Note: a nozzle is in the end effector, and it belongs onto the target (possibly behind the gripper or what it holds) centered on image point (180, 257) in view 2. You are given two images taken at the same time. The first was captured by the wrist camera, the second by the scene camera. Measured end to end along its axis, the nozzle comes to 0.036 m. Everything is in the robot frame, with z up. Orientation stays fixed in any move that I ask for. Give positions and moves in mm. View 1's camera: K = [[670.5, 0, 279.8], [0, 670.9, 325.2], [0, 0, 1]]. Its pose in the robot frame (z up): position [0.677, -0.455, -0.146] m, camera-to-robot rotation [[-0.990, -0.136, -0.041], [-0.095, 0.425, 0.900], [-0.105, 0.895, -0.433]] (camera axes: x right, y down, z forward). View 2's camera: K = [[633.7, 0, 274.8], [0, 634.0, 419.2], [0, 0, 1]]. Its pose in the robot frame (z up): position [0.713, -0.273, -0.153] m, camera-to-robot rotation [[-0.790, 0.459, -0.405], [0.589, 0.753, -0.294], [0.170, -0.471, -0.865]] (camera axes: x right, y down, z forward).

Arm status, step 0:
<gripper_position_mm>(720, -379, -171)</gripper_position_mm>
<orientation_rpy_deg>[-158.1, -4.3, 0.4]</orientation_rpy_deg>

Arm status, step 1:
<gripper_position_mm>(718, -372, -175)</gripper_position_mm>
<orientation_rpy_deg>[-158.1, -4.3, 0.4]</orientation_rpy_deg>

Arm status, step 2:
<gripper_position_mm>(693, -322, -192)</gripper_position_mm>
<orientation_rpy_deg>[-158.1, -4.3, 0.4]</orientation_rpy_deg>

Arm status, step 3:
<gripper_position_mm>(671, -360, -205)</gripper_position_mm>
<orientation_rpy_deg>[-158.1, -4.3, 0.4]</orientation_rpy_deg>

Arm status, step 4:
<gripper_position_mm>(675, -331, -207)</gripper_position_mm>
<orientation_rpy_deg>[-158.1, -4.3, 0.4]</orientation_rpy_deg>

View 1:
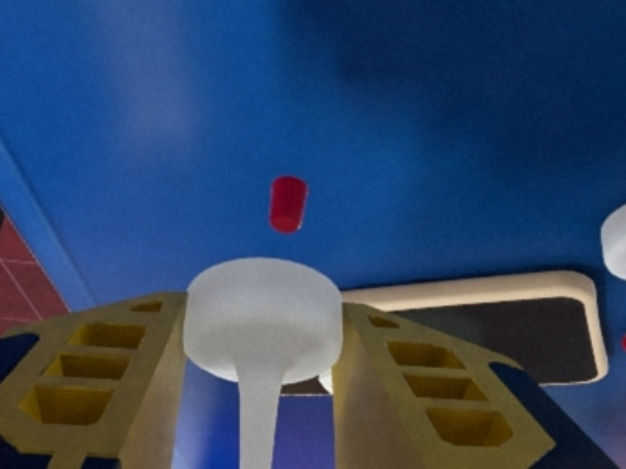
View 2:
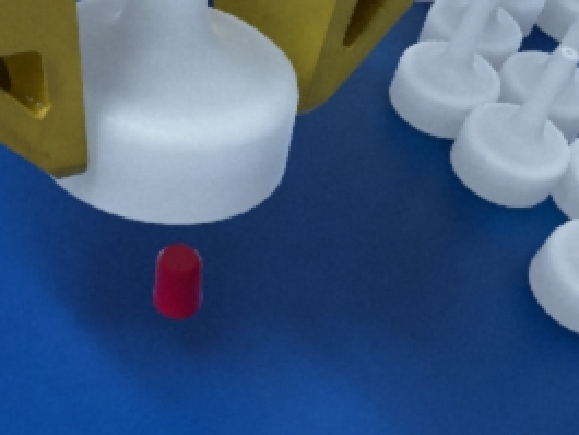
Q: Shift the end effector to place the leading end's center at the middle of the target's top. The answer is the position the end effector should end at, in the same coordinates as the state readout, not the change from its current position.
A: (673, -329, -228)
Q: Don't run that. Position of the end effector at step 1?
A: (718, -372, -175)
